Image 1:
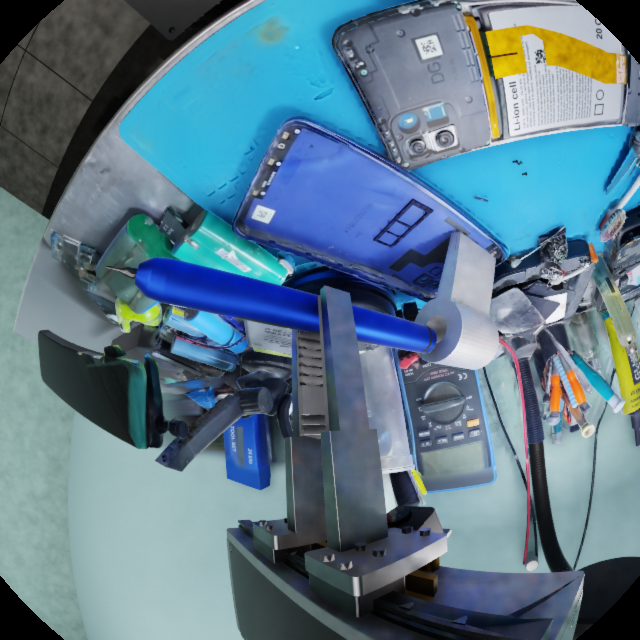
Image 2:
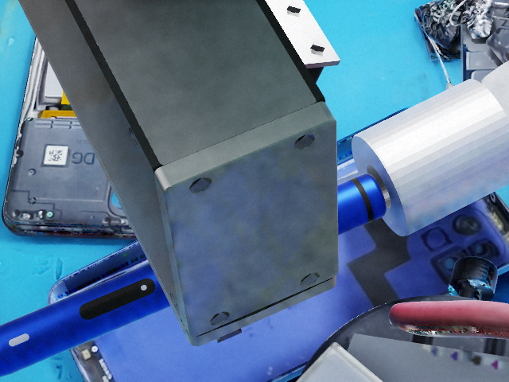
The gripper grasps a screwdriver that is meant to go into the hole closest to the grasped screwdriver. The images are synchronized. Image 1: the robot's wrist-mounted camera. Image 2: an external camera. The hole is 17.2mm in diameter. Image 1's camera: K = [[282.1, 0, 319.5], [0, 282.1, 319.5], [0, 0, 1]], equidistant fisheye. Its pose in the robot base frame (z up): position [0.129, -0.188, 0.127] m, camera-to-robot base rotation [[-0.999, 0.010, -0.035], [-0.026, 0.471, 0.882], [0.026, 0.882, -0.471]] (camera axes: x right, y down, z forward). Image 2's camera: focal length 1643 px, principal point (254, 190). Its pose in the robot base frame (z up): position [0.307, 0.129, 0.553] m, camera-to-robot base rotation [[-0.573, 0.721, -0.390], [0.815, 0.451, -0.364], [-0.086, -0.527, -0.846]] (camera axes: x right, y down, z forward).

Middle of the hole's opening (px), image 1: (435, 329)
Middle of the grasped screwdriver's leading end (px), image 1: (427, 340)
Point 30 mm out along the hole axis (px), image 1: (400, 318)
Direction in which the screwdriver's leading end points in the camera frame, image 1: [0.85, 0.19, 0.49]
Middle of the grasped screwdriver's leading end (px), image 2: (378, 193)
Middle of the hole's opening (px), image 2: (378, 186)
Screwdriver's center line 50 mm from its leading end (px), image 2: (247, 247)
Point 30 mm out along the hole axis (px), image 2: (304, 223)
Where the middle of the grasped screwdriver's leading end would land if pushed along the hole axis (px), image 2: (386, 189)
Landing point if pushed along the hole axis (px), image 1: (430, 341)
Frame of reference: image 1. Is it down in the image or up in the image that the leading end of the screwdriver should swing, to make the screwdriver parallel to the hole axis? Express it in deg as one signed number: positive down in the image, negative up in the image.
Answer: 1
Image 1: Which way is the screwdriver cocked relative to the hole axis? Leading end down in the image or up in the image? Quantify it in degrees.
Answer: Up, 1°
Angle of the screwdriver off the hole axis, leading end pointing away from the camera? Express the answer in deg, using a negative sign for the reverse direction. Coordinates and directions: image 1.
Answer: 4
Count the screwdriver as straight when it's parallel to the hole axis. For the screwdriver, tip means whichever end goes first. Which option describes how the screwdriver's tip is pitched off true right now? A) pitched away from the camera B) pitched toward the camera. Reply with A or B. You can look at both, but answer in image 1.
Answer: A
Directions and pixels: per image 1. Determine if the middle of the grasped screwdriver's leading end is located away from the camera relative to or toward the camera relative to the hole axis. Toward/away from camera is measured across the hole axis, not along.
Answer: Away
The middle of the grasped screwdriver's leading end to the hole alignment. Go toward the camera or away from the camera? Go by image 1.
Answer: Toward
